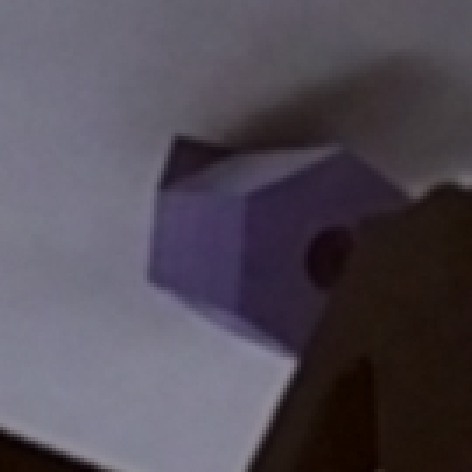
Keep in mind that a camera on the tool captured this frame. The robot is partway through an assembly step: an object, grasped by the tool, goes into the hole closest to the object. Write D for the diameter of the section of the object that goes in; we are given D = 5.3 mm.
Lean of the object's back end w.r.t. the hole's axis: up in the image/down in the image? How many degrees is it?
Can't tell exactly from this view: probably between 17 degrees up and 31 degrees down. I'd look again from closer, or from another side.

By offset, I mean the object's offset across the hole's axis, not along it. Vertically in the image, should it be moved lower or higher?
Lower

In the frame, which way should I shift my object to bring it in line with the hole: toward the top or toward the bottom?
bottom

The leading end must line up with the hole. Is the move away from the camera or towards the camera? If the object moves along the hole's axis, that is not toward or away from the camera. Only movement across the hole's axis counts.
Away

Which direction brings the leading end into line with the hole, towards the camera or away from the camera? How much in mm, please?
4.3 mm away
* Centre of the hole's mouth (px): (337, 260)
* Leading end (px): (365, 231)
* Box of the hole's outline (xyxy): [304, 225, 370, 295]
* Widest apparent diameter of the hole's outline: 71 px
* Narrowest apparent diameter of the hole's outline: 65 px
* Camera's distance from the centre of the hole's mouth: 12.3 cm
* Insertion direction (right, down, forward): [-0.50, 0.03, 0.87]
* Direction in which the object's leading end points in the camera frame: [-0.50, 0.12, 0.86]
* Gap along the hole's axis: 16.9 mm
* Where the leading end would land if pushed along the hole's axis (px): (308, 225)
